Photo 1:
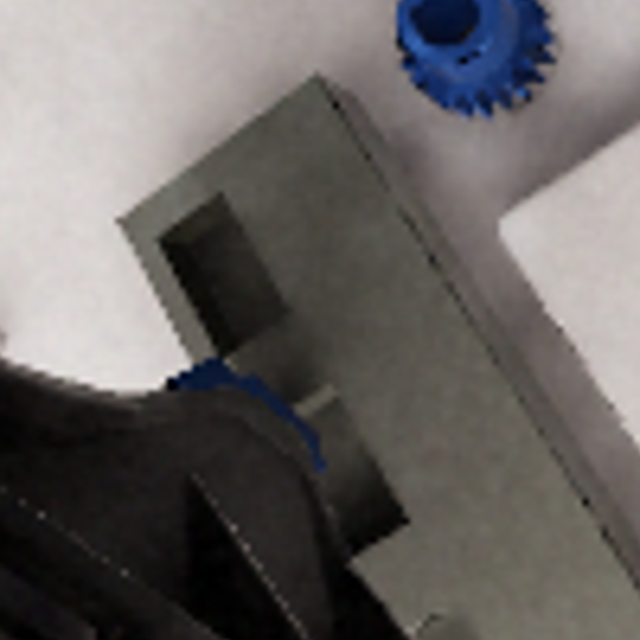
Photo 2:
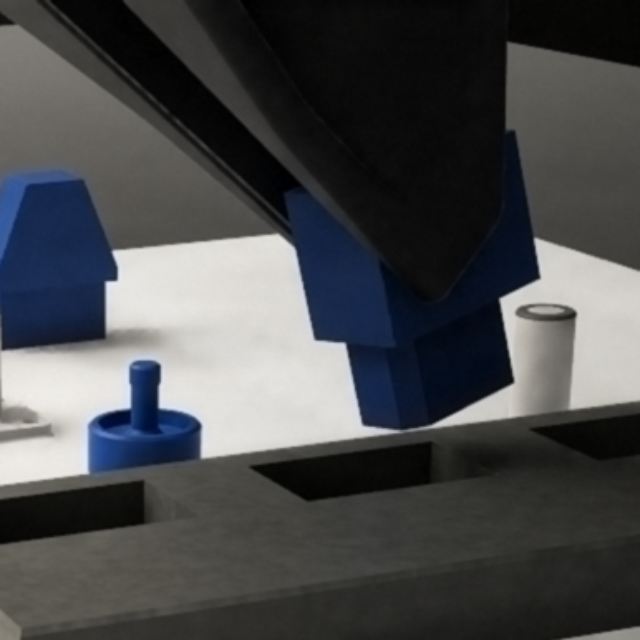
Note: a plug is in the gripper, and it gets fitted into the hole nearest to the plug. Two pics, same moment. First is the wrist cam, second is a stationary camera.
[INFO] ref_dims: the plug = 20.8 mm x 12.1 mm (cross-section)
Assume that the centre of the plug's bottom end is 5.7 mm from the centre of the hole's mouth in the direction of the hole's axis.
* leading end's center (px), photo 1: (269, 423)
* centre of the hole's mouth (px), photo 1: (331, 474)
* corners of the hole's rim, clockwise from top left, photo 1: (258, 430), (330, 382), (410, 522), (332, 569)
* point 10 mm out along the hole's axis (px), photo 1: (305, 477)
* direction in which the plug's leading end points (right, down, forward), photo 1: [0.39, -0.03, 0.92]
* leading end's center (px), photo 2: (444, 400)
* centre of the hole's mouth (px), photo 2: (372, 470)
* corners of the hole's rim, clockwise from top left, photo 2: (246, 466), (432, 441), (500, 474), (307, 501)
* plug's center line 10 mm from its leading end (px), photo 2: (427, 310)
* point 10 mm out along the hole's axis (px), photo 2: (376, 376)
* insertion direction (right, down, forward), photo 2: [0.03, 0.93, 0.36]
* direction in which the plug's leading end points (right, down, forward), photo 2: [0.26, 0.90, 0.35]
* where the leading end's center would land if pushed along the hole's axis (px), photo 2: (442, 452)
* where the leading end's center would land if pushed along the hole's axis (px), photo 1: (285, 423)
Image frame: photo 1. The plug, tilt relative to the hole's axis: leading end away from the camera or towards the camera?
away
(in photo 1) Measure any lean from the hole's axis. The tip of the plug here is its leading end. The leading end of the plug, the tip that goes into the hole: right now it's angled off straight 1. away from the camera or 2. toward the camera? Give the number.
1
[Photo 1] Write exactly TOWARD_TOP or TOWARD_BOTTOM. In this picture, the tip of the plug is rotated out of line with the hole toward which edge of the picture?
TOWARD_TOP
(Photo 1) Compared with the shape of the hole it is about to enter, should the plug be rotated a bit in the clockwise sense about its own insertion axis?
Yes
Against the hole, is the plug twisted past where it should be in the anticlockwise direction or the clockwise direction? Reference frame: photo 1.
anticlockwise
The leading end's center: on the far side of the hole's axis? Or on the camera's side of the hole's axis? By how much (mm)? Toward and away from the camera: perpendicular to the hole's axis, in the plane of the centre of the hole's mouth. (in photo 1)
far side, 7 mm
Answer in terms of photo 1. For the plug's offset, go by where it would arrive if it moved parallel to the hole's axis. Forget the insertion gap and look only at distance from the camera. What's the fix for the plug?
Move it toward the camera.
